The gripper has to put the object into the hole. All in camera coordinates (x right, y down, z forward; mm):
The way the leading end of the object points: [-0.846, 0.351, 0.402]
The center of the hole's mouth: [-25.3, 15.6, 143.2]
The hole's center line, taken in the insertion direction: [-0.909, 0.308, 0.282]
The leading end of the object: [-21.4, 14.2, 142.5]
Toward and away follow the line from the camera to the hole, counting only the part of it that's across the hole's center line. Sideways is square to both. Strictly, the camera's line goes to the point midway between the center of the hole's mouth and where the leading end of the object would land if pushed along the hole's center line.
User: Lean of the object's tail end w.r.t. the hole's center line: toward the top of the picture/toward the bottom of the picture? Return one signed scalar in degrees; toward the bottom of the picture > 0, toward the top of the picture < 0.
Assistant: -3
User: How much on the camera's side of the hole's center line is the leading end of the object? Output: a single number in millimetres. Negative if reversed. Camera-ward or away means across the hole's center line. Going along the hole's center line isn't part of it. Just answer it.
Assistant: -0.5
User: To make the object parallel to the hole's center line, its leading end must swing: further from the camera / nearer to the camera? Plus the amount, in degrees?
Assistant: nearer, 8 deg
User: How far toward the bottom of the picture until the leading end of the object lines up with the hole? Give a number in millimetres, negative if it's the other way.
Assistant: 0.1
